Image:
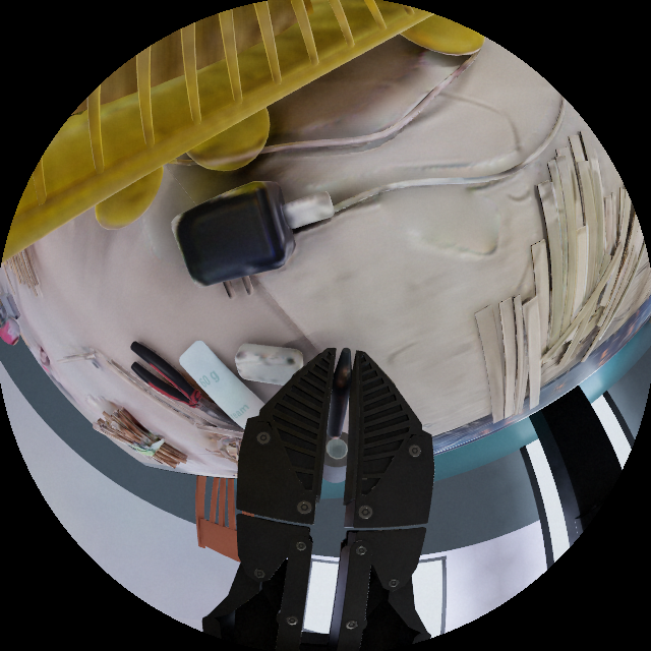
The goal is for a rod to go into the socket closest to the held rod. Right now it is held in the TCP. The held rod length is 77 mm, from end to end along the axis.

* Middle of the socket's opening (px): [336, 448]
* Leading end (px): [333, 433]
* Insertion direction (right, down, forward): [0.01, 0.82, 0.57]
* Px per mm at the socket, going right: 1.3
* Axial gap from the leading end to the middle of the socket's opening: 21.6 mm
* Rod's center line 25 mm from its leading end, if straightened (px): [334, 414]
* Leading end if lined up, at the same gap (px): [337, 435]
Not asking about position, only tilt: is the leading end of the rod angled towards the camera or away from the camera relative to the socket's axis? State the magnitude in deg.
1 deg towards
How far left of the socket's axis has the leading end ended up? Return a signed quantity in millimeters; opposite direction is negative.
2.9
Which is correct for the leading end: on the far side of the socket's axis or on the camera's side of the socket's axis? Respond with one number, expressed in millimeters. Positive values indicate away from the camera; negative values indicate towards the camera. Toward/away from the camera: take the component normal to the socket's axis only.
2.1
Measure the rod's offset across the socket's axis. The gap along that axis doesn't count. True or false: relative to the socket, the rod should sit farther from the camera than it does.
False
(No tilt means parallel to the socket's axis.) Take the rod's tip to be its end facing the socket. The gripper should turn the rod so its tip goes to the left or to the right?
So the tip goes to the right.
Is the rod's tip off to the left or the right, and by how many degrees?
The left, 3°
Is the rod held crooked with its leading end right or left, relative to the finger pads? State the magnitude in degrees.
0 deg
